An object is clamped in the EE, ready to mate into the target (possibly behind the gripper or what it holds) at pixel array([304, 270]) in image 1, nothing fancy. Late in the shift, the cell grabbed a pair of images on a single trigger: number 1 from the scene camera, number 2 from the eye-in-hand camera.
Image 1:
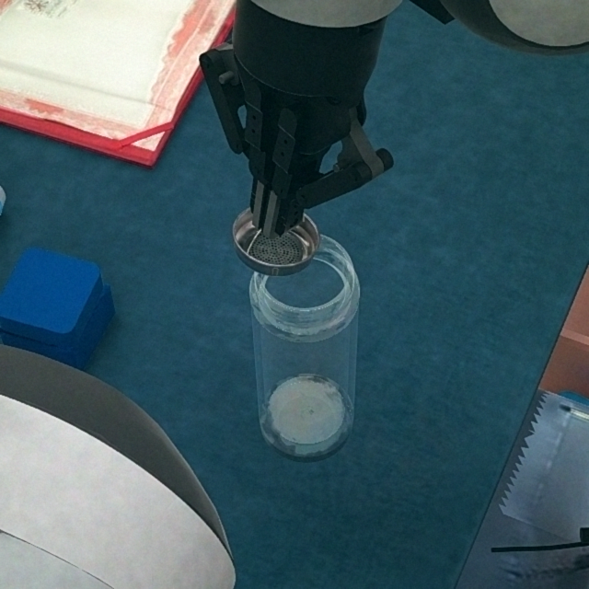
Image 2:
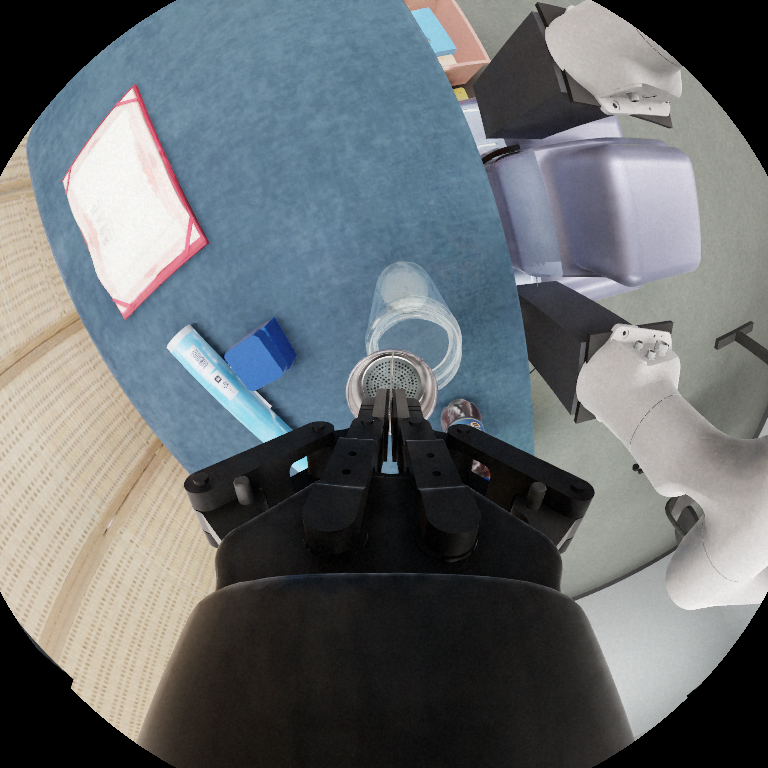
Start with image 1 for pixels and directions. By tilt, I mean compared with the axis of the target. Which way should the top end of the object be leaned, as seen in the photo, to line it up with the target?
Left

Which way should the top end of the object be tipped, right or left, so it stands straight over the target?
It should be tipped left.

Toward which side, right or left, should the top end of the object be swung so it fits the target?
left

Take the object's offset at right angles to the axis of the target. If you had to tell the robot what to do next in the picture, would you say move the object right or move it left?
I'd say move it right.

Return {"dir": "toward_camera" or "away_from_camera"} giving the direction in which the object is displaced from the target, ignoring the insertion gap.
{"dir": "away_from_camera"}

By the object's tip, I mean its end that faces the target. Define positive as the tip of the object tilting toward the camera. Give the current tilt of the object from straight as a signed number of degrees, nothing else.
8
